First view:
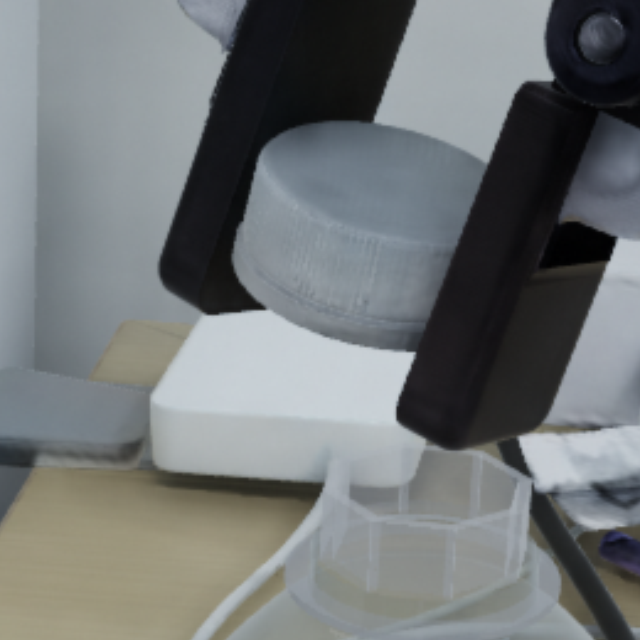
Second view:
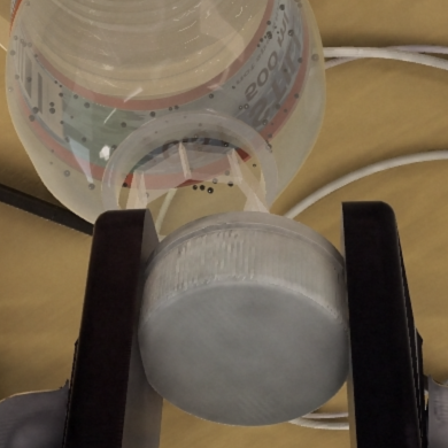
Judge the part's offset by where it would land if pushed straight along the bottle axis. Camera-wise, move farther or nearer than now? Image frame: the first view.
Farther

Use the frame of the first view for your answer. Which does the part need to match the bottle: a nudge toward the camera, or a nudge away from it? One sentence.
It needs a nudge away from the camera.

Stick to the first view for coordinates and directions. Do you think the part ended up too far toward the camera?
Yes

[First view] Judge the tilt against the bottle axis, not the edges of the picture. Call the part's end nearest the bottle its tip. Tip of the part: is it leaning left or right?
Left.

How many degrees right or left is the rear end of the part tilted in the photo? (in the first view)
9° right.

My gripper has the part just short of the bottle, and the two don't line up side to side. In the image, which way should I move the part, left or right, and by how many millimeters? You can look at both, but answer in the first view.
Right, 7.5 mm

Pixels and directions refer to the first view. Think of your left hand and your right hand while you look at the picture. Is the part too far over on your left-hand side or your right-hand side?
It's too far over on the left-hand side.

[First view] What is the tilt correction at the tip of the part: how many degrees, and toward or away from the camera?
8° toward the camera

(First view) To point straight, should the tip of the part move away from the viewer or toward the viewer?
toward
